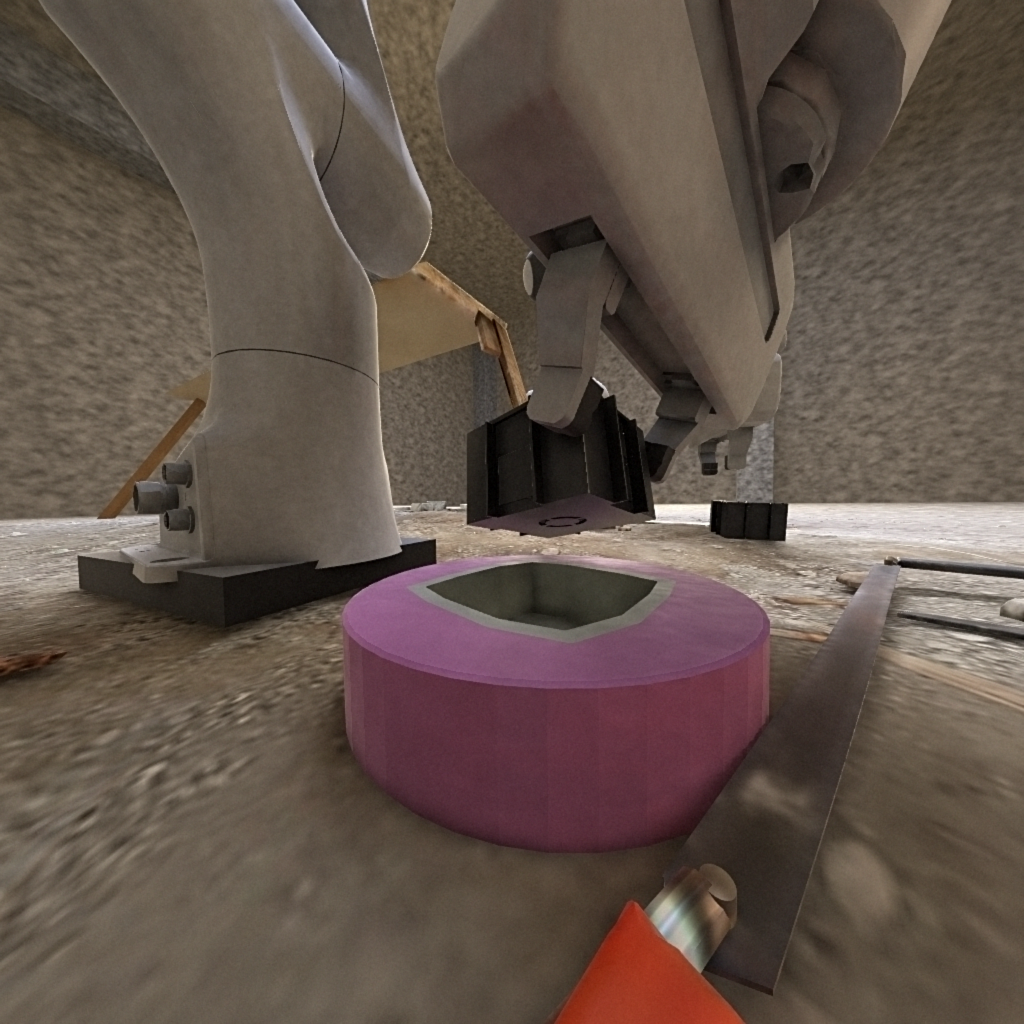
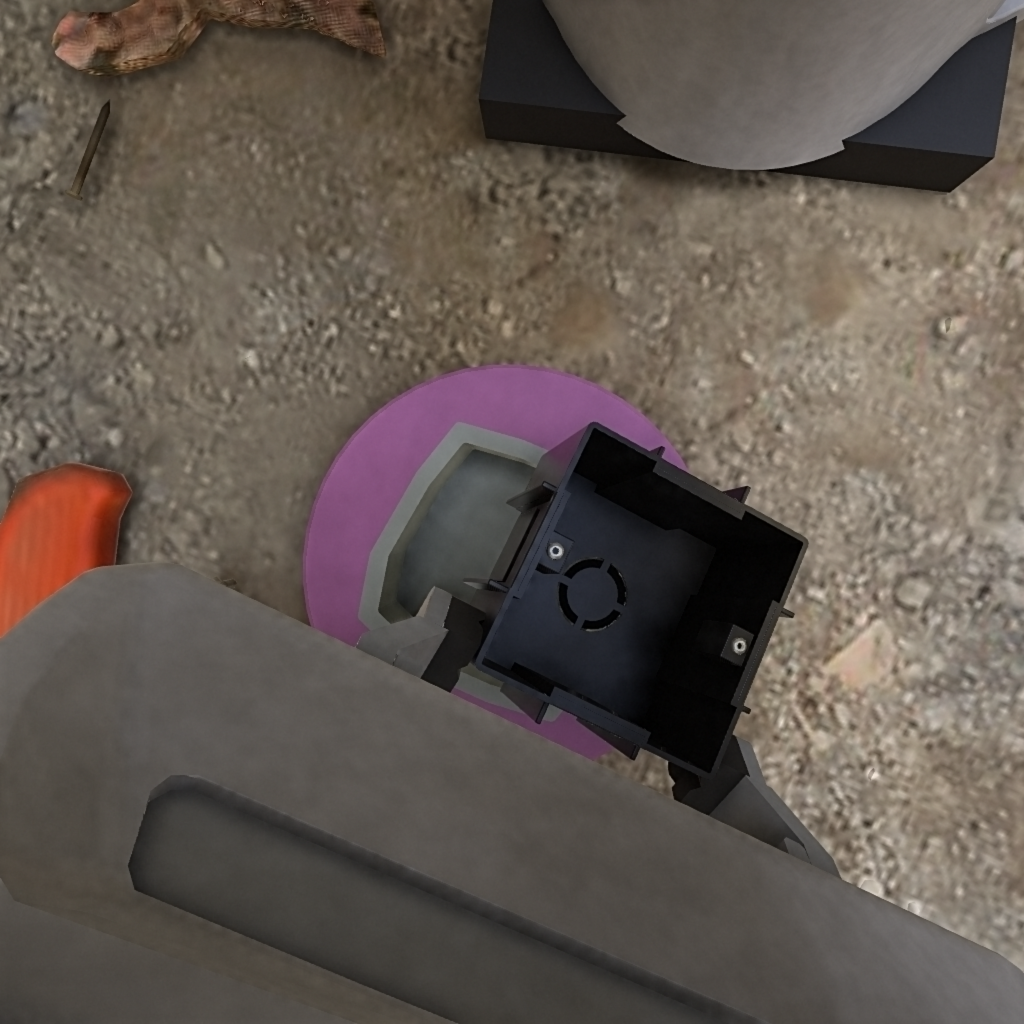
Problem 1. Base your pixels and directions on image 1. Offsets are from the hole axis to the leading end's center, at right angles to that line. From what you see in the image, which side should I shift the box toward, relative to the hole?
The left
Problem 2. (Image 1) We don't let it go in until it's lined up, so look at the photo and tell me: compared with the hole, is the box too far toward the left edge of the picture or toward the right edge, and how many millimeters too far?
Toward the right edge, 8.6 mm
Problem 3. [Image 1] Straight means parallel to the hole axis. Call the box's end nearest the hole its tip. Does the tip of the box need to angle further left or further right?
Further left
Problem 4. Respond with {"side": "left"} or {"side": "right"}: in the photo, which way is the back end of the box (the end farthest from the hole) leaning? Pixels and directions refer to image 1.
{"side": "left"}
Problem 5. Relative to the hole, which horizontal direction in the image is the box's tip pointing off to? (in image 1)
Right
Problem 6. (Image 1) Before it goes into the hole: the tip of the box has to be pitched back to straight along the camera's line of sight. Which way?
Away from the lens
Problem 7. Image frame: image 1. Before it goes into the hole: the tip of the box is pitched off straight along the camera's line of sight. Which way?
Toward the lens
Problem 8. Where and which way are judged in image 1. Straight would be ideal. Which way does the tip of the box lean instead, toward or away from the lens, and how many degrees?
Toward the lens, 16°
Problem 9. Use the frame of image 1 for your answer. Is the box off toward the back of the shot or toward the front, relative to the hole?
Toward the back
